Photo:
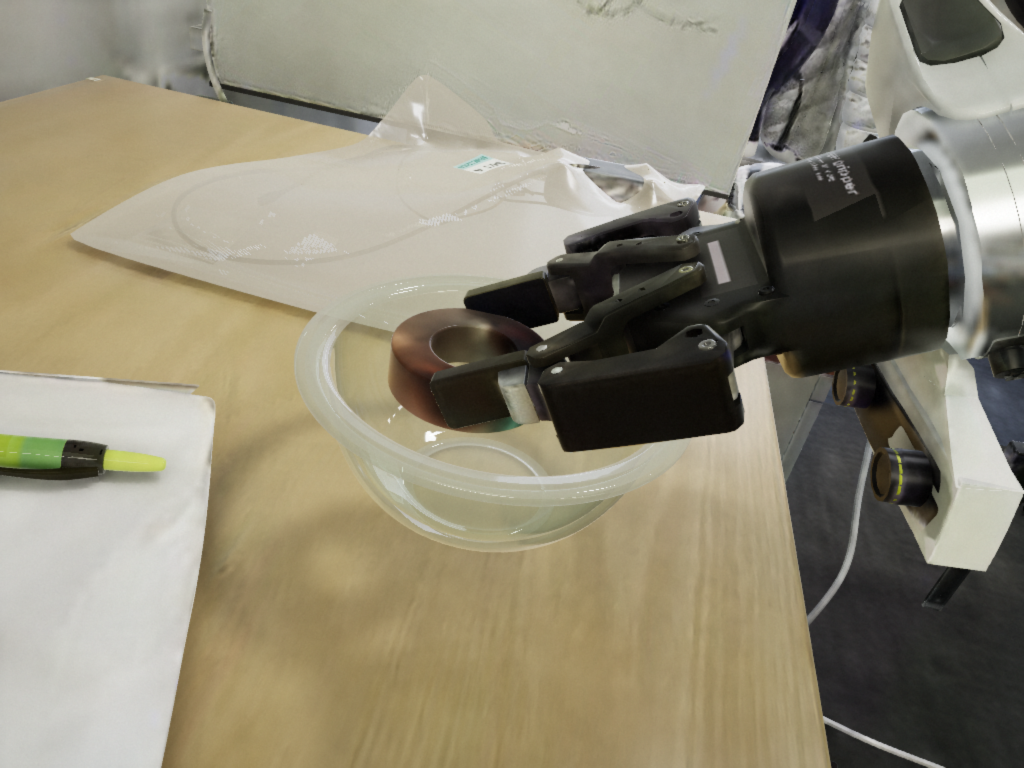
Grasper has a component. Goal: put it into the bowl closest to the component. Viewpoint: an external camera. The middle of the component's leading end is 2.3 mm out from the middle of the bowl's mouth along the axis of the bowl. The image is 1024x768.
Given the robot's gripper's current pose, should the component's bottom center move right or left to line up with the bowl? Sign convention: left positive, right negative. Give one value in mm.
-12.4
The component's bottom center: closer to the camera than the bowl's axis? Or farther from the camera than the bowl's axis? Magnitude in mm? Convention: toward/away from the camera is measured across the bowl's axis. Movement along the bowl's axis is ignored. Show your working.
Bottom at (467, 385), bowl at (501, 360)
Gap along the axis ≈ 2.3 mm
Pushed straight in, it lands at (466, 390)
Its miss has a component of 35.3 px closer to the camera
Scale that way ≈ 1.24 px/mm
Offset = 35.3 / 1.24 = 28.5 mm
So: 28.5 mm closer
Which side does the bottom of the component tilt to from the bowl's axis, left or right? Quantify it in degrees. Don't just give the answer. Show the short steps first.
Bottom at (467, 385)
10 mm back along its center line: (470, 365)
If it were straight, that would be at (470, 365)
The difference has a component of 0.0 px left
At about 2.45 px/mm, that's 0.0 / 2.45 = 0.0 mm
Its top leans asin(0.0 / 10) = 0° that way
So: 0°
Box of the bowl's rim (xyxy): [318, 278, 677, 477]
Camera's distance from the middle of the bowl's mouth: 34.5 cm
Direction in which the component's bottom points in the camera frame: [-0.16, 0.83, 0.54]
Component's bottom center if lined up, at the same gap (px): (502, 355)
